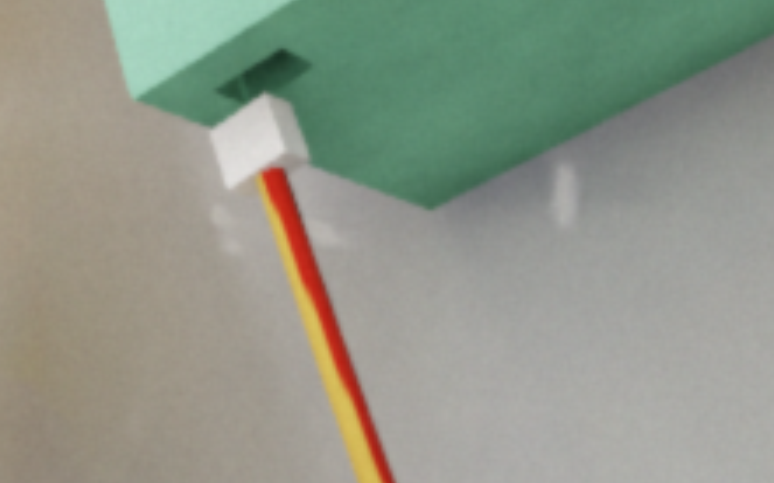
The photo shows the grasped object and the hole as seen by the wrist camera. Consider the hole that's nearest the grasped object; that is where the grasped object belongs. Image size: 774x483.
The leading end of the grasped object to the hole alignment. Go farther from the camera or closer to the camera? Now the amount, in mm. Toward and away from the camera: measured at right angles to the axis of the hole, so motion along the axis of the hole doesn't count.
3 mm closer
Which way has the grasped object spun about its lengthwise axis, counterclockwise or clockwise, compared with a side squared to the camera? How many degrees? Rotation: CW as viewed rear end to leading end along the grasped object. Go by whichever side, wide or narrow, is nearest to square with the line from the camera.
32.8° counterclockwise
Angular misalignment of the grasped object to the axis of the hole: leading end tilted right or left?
right
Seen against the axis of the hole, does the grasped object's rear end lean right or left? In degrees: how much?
1.6° left
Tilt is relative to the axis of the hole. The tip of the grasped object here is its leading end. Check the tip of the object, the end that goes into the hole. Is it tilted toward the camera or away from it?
Away from it
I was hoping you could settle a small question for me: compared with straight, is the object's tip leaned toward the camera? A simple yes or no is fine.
No
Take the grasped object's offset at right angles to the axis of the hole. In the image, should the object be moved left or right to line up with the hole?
Right
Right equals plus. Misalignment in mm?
-2 mm
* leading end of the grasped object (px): (251, 116)
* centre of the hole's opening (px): (265, 78)
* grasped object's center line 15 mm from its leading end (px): (302, 297)
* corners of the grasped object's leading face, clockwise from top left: (208, 128), (264, 89), (294, 104), (239, 142)
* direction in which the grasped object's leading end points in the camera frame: [-0.17, -0.76, 0.63]
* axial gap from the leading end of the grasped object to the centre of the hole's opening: 1 mm
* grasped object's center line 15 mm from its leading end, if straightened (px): (311, 306)
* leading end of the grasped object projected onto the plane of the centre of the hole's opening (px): (246, 100)
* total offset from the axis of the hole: 3 mm
